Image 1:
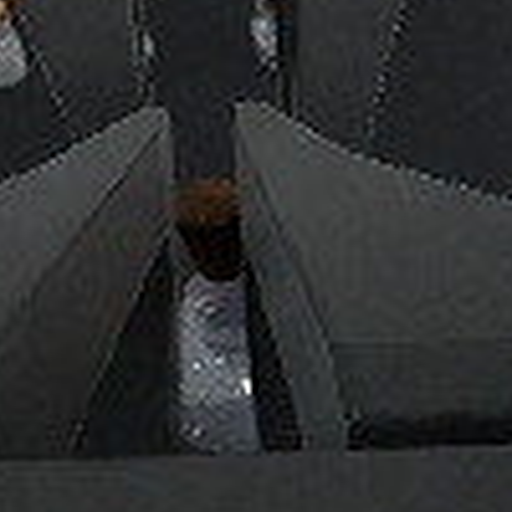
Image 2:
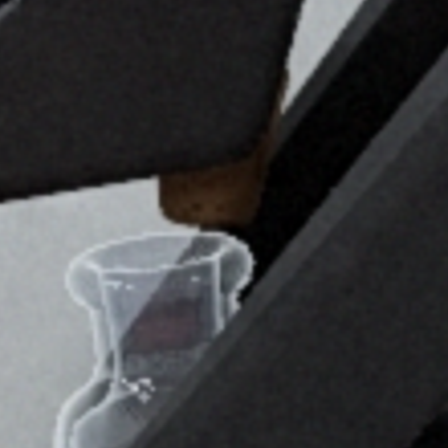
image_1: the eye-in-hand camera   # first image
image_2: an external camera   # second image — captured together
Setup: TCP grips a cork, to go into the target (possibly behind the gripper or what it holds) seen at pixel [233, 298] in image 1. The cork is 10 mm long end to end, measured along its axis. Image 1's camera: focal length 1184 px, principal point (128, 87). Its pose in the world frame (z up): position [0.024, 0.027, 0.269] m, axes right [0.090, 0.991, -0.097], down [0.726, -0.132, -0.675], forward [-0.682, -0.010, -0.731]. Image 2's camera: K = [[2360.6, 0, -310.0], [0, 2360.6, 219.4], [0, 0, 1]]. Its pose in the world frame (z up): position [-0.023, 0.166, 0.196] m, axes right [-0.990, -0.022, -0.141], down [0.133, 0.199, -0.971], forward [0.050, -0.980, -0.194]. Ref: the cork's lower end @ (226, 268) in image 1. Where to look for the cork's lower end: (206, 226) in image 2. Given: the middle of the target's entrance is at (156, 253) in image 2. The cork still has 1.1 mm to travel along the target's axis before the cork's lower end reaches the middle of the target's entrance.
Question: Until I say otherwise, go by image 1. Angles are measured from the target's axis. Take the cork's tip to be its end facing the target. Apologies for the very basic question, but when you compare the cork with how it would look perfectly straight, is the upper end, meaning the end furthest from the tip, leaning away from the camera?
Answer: Yes
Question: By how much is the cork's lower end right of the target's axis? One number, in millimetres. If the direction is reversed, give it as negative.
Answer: -0.5
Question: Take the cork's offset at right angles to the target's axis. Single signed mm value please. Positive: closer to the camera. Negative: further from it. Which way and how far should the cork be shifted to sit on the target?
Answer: 3.0
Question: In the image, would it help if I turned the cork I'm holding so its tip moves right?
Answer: No
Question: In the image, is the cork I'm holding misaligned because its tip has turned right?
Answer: Yes
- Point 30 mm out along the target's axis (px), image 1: (221, 104)
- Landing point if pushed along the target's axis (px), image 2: (208, 245)
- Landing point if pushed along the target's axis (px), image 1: (226, 274)
